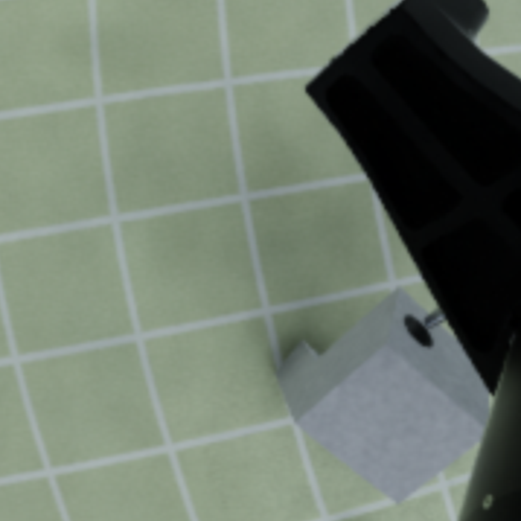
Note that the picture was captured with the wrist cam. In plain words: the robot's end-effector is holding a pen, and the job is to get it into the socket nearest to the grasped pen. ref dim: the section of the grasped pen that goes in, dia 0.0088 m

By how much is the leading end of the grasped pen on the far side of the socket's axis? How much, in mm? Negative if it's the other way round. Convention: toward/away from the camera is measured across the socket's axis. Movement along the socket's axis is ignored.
-0.2
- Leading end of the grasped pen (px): (427, 324)
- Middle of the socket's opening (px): (418, 331)
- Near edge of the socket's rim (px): (412, 336)
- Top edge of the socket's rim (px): (406, 316)
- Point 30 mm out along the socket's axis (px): (496, 265)
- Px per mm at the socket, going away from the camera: 1.4
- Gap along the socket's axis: 3.6 mm
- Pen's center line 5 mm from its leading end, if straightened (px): (439, 313)
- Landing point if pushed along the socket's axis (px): (418, 331)
